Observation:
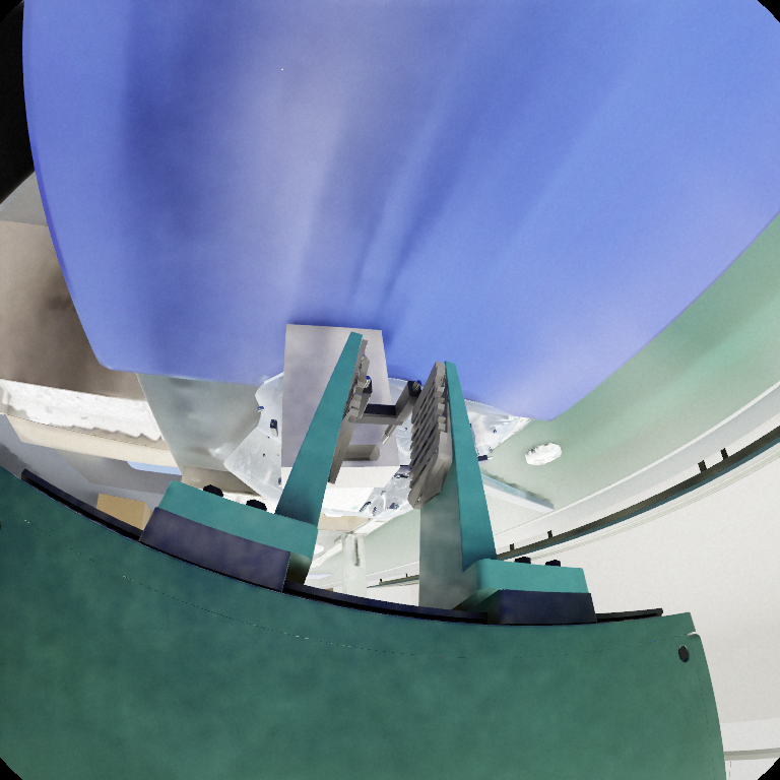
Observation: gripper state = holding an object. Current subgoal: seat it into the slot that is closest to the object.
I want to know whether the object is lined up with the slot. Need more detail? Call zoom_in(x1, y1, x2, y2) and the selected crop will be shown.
zoom_in(280, 360, 420, 500)
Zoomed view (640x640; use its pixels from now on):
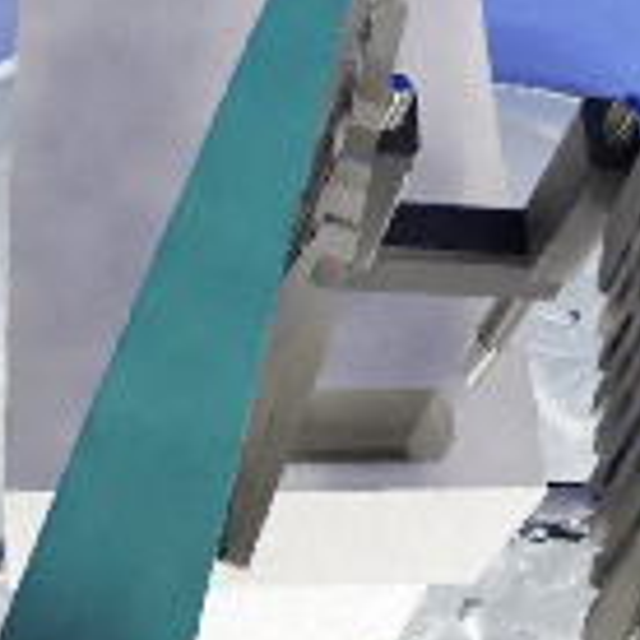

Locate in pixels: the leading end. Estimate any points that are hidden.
(382,370)

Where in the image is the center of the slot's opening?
(331,425)

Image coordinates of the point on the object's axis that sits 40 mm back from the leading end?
(486,157)

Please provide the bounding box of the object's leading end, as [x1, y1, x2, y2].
[271, 349, 490, 390]

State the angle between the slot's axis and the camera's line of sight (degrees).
25 degrees

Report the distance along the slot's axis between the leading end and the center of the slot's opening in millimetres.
16 mm

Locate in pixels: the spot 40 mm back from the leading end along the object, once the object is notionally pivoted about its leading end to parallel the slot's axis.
(479,165)

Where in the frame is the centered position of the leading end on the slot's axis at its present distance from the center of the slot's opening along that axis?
(358,363)

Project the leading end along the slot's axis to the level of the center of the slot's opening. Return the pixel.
(353,431)

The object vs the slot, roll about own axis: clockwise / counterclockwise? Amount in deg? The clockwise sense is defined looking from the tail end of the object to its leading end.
Clockwise, 2 degrees

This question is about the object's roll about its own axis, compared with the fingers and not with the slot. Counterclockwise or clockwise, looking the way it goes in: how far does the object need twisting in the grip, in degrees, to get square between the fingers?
clockwise, 14 degrees

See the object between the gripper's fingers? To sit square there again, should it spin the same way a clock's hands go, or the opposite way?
It should spin the same way as a clock's hands, by 14°.

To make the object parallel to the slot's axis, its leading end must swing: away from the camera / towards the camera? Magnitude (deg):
Away, 1 degree
